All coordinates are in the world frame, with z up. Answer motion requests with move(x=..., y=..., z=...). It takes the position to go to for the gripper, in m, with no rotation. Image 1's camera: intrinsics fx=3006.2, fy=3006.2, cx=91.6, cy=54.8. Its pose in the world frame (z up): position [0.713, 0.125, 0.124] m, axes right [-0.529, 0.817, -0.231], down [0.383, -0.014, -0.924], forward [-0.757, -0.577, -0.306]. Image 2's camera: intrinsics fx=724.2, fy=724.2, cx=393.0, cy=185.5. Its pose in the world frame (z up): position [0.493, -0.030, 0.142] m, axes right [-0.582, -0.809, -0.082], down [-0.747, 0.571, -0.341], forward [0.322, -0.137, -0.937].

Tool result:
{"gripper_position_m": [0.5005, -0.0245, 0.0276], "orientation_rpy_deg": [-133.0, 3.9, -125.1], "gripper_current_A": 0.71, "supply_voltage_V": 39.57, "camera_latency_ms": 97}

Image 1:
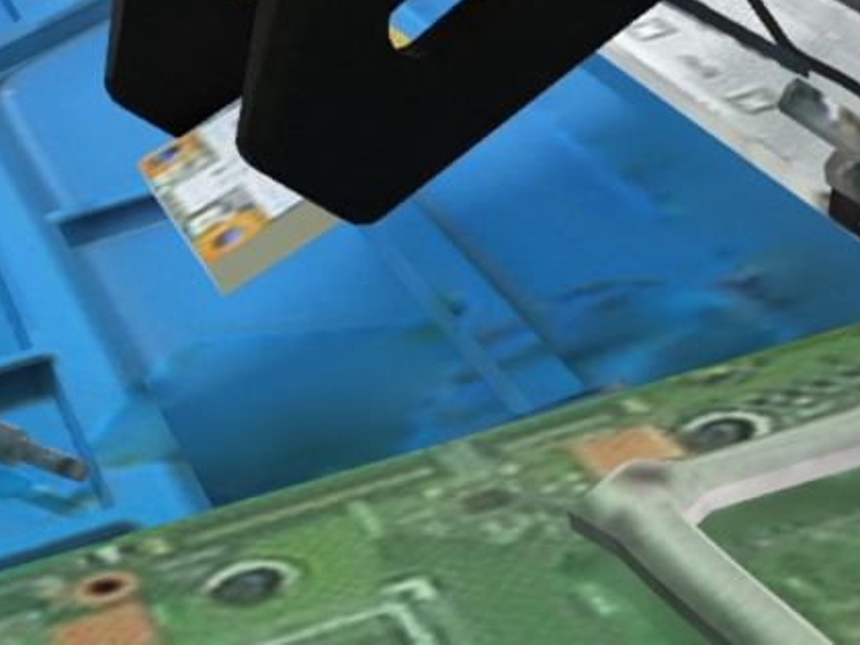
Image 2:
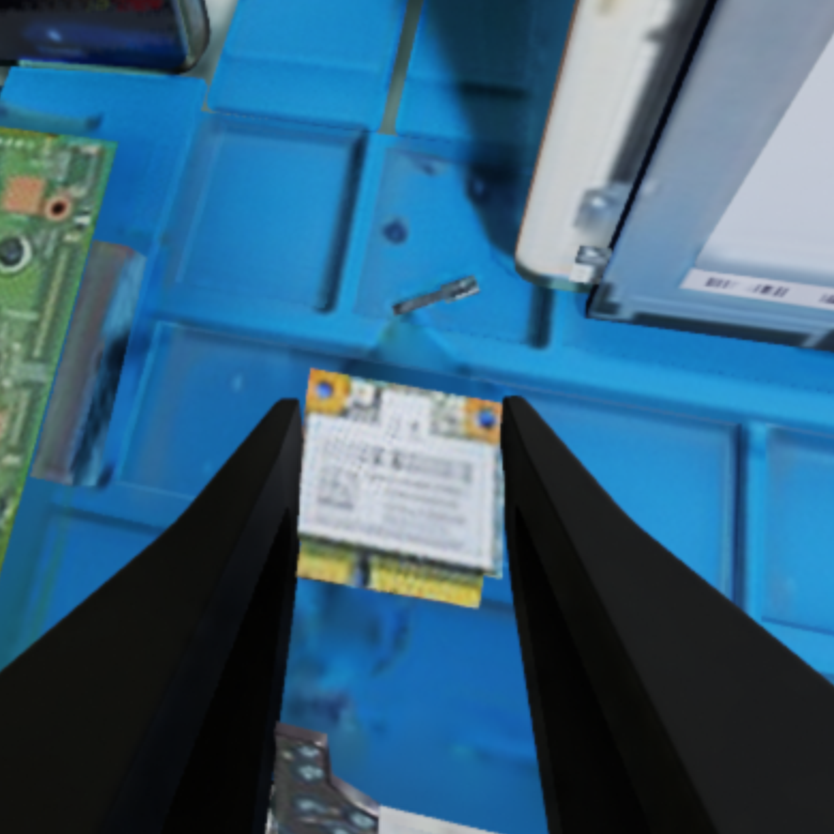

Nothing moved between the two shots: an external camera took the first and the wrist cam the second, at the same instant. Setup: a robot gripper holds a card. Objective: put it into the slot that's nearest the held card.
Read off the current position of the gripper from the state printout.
[0.5005, -0.0245, 0.0276]
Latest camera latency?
97 ms
